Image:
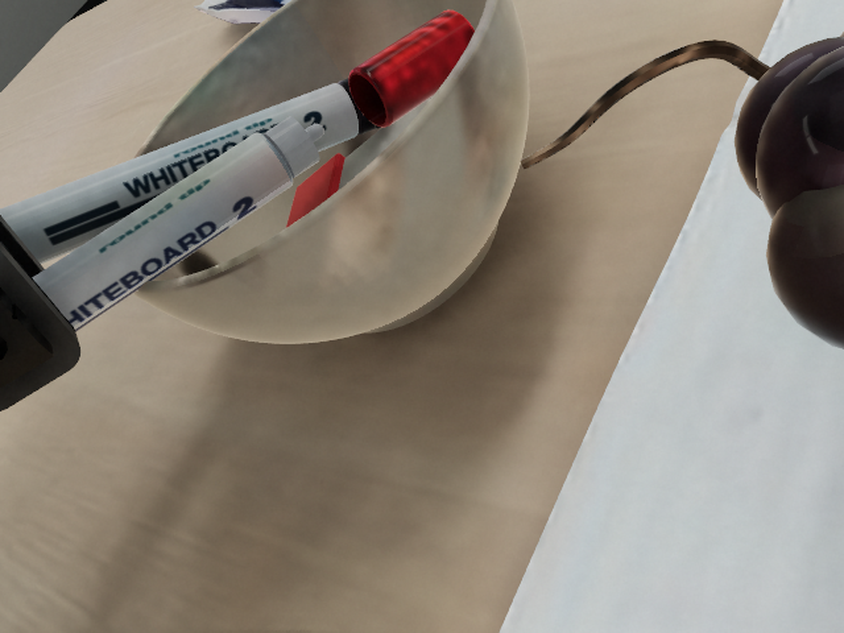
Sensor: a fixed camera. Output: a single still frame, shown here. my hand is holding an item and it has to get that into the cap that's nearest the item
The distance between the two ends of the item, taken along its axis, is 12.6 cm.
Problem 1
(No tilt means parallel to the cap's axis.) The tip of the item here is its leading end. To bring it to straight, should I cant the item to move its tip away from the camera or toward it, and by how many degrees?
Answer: Tip away from the camera, 7°
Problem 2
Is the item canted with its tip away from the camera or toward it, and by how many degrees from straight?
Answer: Tip toward the camera, 7°
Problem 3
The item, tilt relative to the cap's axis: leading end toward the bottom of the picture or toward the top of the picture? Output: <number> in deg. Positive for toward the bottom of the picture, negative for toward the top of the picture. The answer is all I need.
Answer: 0
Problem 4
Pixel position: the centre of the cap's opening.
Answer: [367, 100]
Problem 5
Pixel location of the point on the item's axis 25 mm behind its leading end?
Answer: [229, 188]
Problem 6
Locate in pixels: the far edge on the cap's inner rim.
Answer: [358, 106]
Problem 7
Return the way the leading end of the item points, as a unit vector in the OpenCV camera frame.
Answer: [0.78, -0.59, 0.21]
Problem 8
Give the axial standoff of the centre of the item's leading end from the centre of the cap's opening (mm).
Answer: 13
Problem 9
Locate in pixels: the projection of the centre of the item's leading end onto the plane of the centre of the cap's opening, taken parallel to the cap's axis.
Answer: [366, 97]
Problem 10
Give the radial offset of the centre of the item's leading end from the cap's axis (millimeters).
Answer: 1
